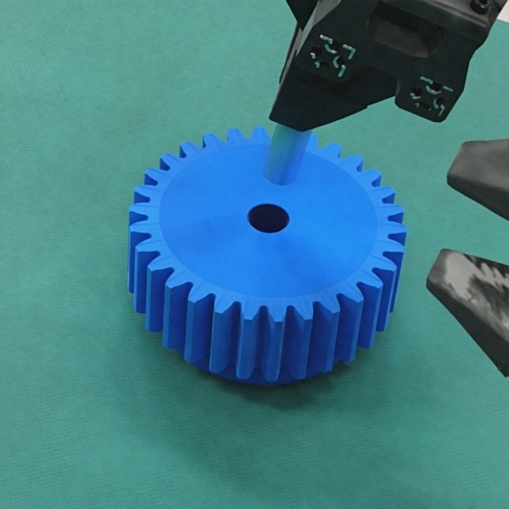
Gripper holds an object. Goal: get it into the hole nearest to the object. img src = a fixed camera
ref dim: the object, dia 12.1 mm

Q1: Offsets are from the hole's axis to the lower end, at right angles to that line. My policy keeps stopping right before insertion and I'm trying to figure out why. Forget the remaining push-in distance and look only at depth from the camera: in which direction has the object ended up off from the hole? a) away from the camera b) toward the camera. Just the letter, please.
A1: a
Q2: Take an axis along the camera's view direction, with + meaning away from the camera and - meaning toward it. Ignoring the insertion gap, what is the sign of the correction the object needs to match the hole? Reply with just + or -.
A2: -
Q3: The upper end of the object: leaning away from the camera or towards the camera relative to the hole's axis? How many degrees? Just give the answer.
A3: towards, 1°
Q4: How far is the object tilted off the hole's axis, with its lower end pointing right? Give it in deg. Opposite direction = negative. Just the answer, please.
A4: -9
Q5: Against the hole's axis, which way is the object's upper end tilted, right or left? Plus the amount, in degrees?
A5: right, 9°
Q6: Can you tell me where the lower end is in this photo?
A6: x=279, y=173
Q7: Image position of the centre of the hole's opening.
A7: x=268, y=218
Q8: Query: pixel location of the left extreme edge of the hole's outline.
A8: x=248, y=215
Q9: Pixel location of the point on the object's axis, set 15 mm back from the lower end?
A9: x=289, y=142
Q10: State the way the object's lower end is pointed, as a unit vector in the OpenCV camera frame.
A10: [-0.22, 0.67, 0.71]
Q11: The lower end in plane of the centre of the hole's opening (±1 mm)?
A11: no
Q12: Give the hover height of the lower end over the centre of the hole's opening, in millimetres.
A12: 18.6 mm
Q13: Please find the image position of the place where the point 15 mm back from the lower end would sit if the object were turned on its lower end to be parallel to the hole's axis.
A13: x=282, y=140
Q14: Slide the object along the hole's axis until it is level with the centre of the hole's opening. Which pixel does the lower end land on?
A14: x=275, y=212
